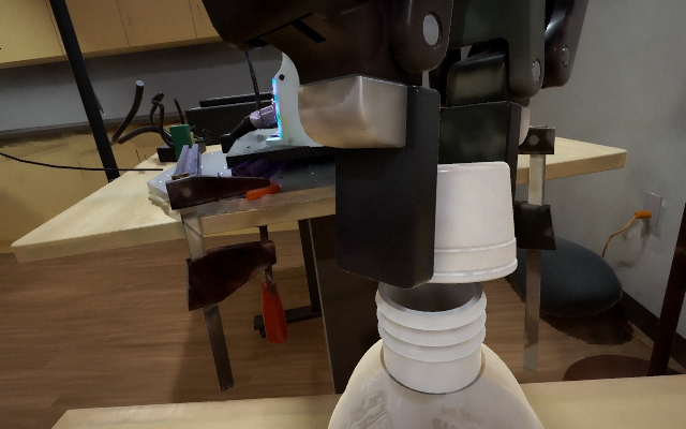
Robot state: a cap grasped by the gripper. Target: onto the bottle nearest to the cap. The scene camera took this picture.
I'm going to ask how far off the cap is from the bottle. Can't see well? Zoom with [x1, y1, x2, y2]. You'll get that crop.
[310, 149, 590, 429]
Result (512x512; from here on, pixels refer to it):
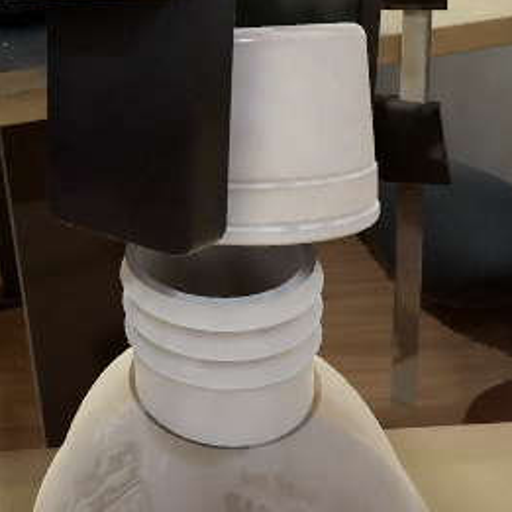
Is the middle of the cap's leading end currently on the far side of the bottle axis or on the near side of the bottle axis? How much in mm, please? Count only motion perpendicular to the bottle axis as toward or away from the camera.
0.0 mm
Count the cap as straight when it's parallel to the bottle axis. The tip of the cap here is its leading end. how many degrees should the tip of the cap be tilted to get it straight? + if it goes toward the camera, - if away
-14°
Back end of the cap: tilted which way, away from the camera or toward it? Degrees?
Away from the camera, 14°
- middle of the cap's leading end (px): (242, 210)
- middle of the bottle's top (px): (217, 250)
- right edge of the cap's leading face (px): (376, 210)
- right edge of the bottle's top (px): (317, 252)
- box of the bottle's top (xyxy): [125, 206, 316, 306]
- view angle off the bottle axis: 59°
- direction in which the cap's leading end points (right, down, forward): [0.05, 0.99, 0.11]
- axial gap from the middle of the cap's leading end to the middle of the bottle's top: 6.1 mm
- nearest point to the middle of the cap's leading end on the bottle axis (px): (216, 209)
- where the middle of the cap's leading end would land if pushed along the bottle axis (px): (243, 250)
